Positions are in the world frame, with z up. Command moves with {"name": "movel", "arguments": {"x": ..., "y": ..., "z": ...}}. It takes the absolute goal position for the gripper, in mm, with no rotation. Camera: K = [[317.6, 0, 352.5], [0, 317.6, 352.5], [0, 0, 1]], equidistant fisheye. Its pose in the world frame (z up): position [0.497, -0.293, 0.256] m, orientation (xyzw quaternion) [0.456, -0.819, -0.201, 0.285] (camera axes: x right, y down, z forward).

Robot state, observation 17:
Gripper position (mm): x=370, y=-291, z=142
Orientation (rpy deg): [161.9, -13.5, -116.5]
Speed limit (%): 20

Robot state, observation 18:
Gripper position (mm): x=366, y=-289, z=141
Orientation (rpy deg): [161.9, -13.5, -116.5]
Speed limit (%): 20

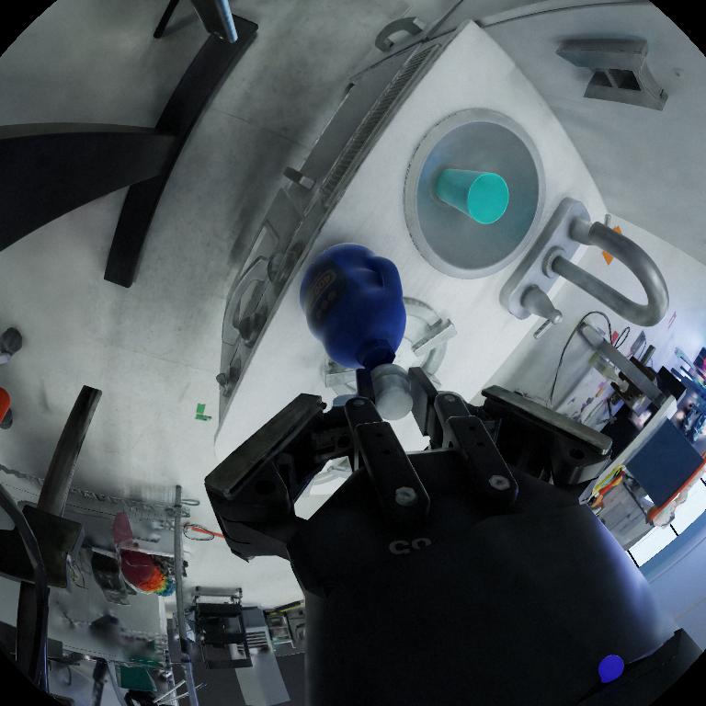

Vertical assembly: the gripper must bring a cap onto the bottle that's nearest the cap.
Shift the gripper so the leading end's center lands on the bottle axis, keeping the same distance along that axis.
{"name": "movel", "arguments": {"x": 378, "y": -291, "z": 141}}
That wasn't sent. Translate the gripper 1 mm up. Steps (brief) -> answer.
Now at x=366, y=-289, z=141
Move by x=0, y=0, z=1
x: 366 + 0 = 366
y: -289 + 0 = -289
z: 141 + 1 = 142
So: {"name": "movel", "arguments": {"x": 366, "y": -289, "z": 142}}
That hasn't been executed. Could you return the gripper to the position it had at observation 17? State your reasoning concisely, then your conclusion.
Now at x=366, y=-289, z=141
Move by x=4, y=-2, z=1
x: 366 + 4 = 370
y: -289 - 2 = -291
z: 141 + 1 = 142
So: {"name": "movel", "arguments": {"x": 370, "y": -291, "z": 142}}
